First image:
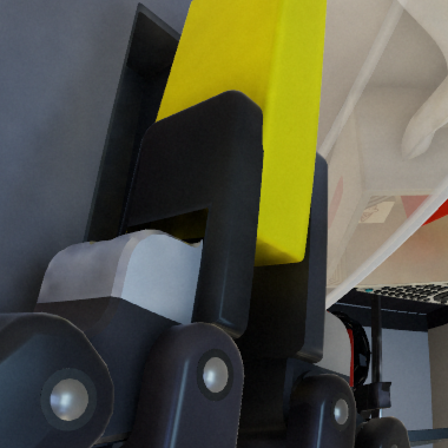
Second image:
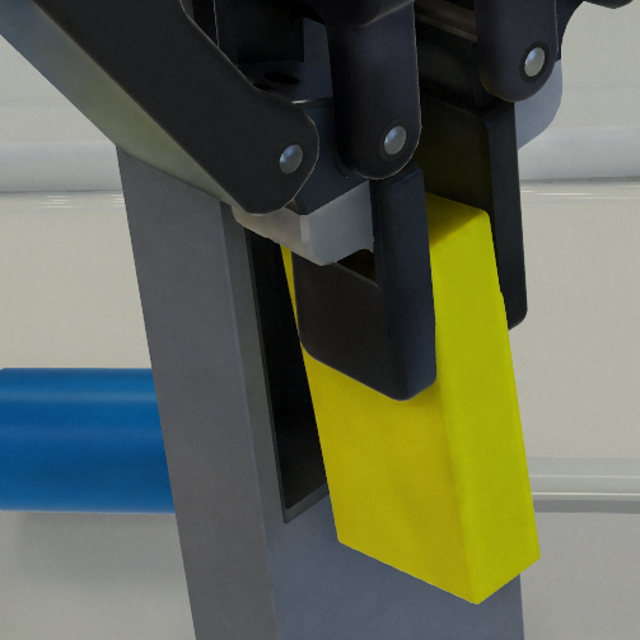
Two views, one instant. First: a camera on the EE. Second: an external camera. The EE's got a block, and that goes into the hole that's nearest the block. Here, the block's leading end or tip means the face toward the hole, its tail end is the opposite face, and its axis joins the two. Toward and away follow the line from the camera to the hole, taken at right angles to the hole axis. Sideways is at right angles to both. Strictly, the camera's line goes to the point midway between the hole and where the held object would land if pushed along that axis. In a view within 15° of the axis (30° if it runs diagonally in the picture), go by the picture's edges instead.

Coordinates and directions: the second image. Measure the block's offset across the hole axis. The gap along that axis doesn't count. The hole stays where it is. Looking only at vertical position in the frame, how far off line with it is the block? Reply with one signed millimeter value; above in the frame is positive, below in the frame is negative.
-2.7 mm

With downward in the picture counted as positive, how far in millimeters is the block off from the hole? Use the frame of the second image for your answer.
+2.7 mm

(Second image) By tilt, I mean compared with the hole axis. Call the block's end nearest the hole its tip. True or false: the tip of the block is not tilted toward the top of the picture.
True

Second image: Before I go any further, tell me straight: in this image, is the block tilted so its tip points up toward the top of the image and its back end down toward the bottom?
No

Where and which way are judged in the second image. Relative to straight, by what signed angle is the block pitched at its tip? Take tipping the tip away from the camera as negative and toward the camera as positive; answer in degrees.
-6°

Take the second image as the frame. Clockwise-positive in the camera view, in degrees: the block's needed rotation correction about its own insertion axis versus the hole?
-2°

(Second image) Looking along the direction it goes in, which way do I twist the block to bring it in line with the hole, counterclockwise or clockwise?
Twist it 2° counterclockwise.
